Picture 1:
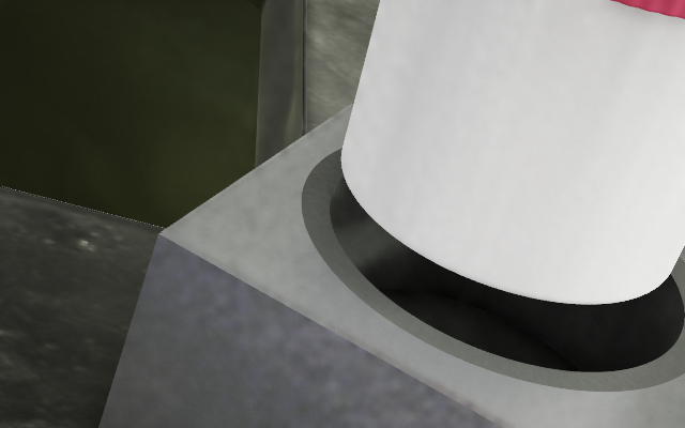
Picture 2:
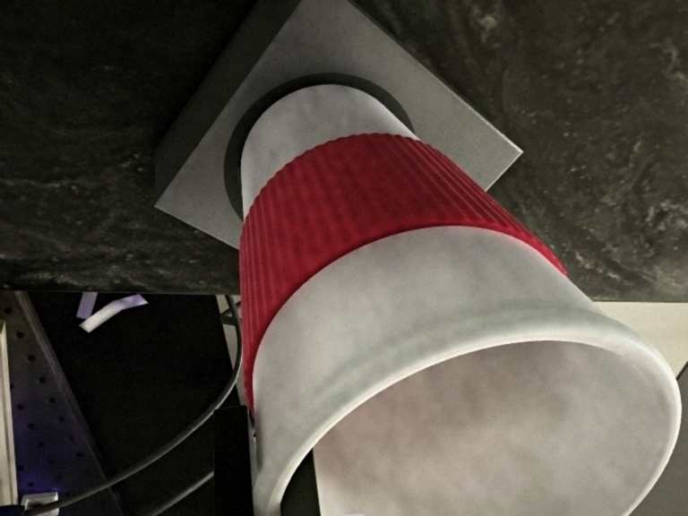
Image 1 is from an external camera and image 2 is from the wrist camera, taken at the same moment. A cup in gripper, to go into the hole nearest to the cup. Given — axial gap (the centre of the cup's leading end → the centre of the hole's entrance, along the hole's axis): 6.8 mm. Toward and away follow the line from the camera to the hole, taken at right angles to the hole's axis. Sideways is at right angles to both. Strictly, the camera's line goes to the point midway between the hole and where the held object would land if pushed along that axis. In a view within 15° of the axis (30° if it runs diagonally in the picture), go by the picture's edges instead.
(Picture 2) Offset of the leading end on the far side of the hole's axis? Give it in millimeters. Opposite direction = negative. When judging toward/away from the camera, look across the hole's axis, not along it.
-6.0

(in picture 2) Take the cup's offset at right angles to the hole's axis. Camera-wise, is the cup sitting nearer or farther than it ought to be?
nearer

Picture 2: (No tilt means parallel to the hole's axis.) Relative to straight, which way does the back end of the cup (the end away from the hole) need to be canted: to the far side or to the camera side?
Far side
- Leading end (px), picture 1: [506, 208]
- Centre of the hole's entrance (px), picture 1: [508, 255]
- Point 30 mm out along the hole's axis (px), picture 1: [561, 125]
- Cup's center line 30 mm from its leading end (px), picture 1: [556, 74]
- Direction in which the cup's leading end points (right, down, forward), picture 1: [-0.28, 0.84, 0.47]
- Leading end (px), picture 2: [323, 165]
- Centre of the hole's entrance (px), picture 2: [323, 170]
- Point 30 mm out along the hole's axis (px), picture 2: [339, 205]
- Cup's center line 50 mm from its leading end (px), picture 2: [352, 225]
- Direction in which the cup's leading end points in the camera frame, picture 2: [-0.22, -0.54, 0.81]
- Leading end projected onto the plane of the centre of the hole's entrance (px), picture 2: [320, 157]
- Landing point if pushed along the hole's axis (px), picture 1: [494, 236]

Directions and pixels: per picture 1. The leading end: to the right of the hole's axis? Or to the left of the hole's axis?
Left

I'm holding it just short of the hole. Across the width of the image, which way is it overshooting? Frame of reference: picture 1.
To the left.

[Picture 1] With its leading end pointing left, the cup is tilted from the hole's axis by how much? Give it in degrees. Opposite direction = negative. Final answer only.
-1.3

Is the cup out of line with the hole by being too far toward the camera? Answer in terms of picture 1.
No

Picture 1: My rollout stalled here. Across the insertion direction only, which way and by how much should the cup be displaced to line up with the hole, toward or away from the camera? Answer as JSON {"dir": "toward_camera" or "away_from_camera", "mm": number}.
{"dir": "toward_camera", "mm": 4.8}
